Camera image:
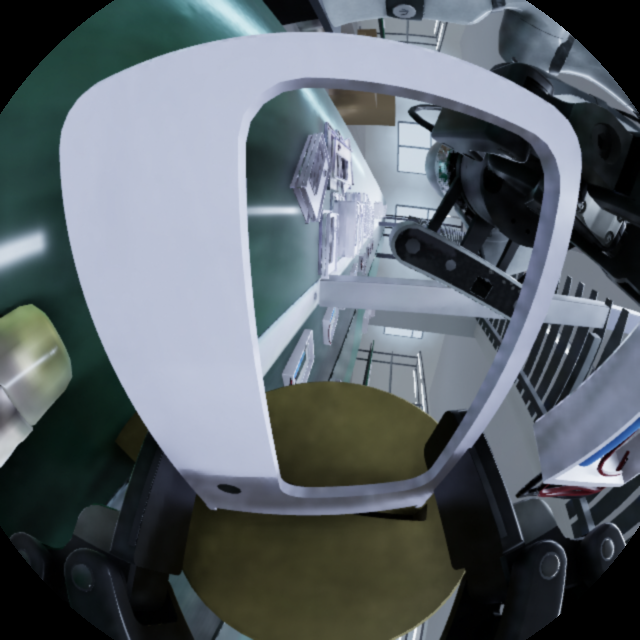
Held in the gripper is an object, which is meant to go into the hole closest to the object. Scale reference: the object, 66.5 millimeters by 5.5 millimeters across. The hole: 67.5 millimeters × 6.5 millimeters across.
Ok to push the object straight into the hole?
No. Tilt the object's back end 3° left and 4° down in the image, pivoting on its leading end. Roll it 16° clockwise, as seen from its back end. Move the object 2.2 mm right and 4.4 mm up in the image. Then guide it straight in.
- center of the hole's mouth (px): (323, 499)
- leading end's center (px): (316, 510)
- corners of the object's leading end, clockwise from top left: (212, 495), (417, 493), (421, 506), (209, 509)
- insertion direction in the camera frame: [0.03, 0.82, 0.57]
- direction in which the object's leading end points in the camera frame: [-0.03, 0.86, 0.51]
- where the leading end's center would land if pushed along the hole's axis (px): (316, 512)
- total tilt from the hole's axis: 6°
